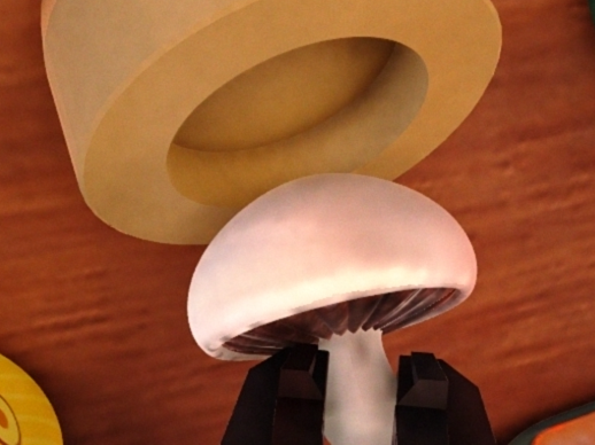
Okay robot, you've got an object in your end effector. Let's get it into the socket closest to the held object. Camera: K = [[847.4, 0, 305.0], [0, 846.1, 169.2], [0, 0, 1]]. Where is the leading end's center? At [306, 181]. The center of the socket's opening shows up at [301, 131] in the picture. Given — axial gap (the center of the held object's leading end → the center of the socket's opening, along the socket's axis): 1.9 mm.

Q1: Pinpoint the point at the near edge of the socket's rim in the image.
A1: [270, 58]
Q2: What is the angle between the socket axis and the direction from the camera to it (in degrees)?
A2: 61 degrees
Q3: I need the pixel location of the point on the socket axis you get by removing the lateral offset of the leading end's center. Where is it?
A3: [305, 141]
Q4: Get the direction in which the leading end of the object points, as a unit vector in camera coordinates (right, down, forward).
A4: [-0.22, -0.91, 0.34]
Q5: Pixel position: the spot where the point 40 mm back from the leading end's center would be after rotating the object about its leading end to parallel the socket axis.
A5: [407, 413]
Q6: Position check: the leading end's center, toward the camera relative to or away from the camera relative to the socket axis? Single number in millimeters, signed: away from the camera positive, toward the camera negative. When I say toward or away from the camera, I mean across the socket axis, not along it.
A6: +12.6
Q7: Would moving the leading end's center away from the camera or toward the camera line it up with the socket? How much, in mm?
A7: Toward, 12.6 mm
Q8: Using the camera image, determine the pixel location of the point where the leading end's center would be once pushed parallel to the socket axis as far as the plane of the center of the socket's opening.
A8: [302, 172]
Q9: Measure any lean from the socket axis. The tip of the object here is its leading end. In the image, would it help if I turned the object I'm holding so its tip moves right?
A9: No
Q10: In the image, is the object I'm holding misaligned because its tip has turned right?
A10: Yes
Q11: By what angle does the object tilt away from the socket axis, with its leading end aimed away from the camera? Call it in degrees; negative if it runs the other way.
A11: -7
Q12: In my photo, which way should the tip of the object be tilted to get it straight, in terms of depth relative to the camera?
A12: Away from the camera
